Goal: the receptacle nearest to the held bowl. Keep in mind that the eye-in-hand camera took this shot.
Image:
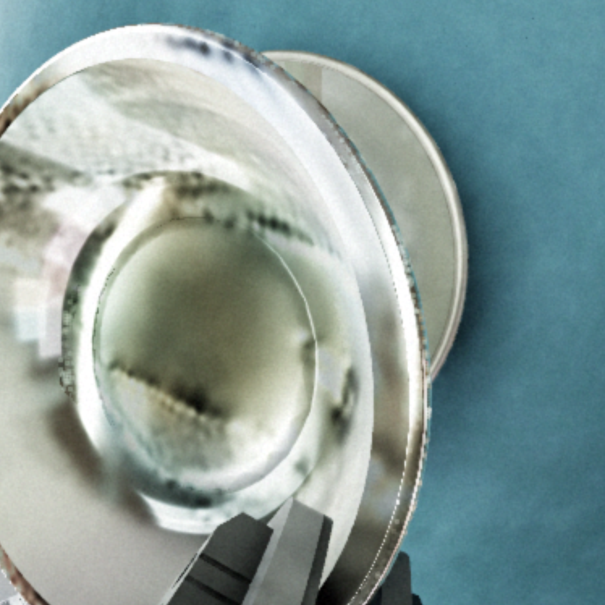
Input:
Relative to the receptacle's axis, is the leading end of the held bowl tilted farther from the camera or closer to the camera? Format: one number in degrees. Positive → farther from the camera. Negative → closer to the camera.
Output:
+7
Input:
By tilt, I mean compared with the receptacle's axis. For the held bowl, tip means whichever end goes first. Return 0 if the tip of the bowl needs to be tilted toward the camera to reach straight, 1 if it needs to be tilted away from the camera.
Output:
0
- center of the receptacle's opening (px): (245, 259)
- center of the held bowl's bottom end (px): (184, 356)
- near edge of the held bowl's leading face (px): (331, 335)
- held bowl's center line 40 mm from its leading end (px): (50, 373)
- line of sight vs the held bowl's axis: 40°
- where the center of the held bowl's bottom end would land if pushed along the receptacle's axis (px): (260, 329)
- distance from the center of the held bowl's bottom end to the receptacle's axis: 22.7 mm
